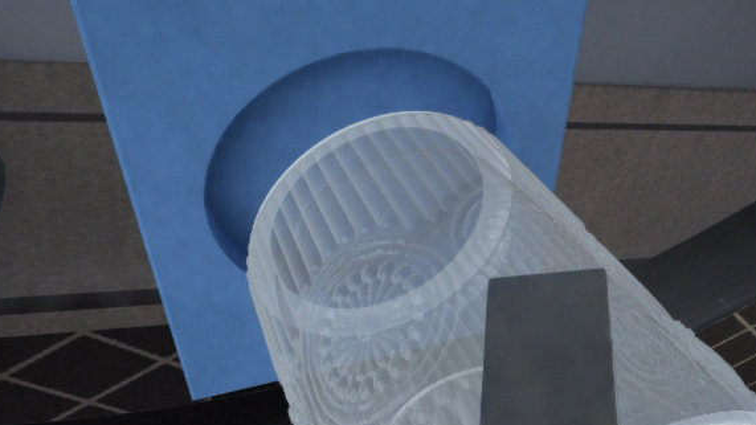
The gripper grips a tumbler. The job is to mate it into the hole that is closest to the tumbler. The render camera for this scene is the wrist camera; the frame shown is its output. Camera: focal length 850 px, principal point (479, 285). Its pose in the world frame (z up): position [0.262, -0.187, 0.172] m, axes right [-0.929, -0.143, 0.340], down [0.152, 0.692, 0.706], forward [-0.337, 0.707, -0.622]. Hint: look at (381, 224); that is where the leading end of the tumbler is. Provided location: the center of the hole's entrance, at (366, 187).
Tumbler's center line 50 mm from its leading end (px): (474, 375)
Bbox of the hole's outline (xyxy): [204, 49, 510, 296]
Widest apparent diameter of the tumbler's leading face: 269 px
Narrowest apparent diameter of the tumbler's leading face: 190 px
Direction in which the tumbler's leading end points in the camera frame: [-0.45, -0.66, 0.61]
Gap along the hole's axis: 6.0 mm
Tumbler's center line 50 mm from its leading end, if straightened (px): (448, 388)
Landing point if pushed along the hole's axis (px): (375, 207)
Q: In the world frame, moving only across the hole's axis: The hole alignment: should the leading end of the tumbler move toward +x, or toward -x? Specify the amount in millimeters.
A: +x, 2.5 mm
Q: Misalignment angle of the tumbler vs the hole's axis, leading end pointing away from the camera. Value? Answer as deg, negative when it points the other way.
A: 0
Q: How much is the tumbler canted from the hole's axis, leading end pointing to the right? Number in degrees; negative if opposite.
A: -7
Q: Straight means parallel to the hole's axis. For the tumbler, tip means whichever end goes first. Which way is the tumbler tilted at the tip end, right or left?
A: Left
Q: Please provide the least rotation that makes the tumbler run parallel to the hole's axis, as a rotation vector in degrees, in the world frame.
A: [-2, 6, 0]
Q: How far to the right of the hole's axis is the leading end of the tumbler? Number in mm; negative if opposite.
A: +0.1
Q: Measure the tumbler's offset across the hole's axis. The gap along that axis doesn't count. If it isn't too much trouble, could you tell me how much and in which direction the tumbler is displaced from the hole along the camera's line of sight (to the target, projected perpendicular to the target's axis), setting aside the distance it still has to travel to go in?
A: 7.4 mm away from the camera
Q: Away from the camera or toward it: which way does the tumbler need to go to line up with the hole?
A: toward
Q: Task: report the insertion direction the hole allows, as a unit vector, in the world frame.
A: [0.00, 0.00, -1.00]
